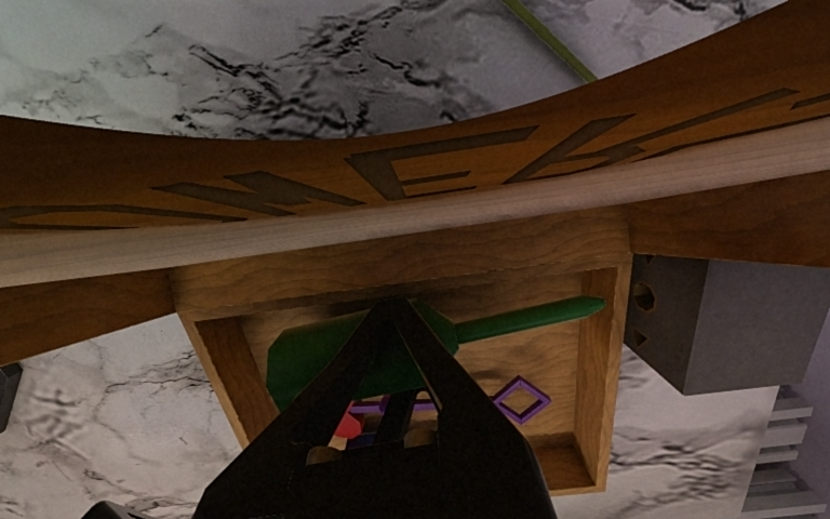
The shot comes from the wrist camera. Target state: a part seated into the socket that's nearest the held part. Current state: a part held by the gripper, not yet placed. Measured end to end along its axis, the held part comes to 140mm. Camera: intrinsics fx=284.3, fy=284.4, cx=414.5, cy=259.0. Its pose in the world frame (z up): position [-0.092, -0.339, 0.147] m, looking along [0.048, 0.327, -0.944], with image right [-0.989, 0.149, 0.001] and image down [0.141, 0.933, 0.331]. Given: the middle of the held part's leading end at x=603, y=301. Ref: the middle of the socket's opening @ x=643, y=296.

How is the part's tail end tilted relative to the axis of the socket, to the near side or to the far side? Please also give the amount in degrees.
Far side, 5°
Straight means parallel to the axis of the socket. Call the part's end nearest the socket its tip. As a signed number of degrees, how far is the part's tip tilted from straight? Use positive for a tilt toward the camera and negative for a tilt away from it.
+5°
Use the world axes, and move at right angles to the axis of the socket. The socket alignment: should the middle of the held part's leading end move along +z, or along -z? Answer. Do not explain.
-z
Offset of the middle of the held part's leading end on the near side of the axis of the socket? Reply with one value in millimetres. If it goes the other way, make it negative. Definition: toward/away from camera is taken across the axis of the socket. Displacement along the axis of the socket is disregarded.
4.8
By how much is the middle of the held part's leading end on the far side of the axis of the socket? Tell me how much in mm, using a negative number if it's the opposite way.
-4.8
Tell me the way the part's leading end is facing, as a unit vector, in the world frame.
[-0.99, -0.12, 0.02]
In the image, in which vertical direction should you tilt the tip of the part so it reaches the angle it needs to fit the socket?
Down
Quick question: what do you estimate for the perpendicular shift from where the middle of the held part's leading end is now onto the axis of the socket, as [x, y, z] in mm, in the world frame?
[0.0, 2.7, -4.0]
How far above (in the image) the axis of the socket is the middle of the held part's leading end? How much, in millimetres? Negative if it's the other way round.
0.1
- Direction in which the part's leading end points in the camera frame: [0.96, -0.24, -0.11]
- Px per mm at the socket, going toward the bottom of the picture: 2.4
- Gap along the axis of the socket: 19.5 mm
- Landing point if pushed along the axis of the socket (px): x=651, y=295
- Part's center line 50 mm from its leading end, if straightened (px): x=482, y=317
